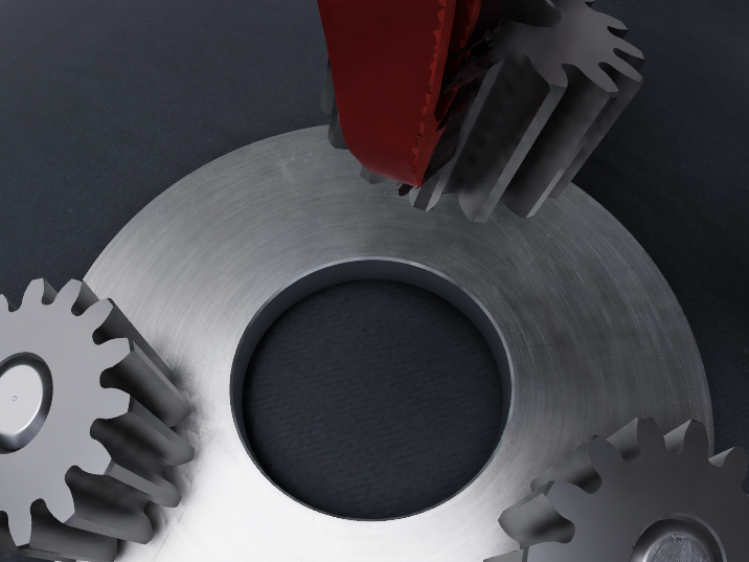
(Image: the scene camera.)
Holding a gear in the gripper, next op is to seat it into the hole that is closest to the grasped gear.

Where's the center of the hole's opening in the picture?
(371, 375)
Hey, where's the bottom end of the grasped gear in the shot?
(450, 124)
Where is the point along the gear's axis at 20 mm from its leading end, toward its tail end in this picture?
(493, 27)
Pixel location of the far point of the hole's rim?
(385, 258)
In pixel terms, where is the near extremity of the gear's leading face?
(446, 219)
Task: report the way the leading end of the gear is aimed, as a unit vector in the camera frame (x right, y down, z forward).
[-0.25, 0.32, 0.91]
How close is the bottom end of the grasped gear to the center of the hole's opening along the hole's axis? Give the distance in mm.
28.9 mm
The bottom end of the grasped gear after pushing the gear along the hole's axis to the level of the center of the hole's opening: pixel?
(433, 231)
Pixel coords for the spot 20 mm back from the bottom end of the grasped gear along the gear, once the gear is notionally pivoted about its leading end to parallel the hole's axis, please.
(466, 21)
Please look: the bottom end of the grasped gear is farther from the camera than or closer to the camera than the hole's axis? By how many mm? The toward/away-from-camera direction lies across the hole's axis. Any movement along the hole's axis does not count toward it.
Farther, 33.5 mm
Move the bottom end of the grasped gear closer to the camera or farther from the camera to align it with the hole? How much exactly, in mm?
Closer, 33.5 mm
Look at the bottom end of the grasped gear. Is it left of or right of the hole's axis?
Right
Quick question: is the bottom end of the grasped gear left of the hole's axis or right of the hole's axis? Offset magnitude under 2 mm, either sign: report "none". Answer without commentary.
Right
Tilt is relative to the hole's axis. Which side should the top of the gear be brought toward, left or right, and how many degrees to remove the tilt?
Left, 10.7°
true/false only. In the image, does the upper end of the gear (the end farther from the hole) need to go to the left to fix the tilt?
true
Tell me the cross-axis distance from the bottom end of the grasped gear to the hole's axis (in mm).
34.7 mm
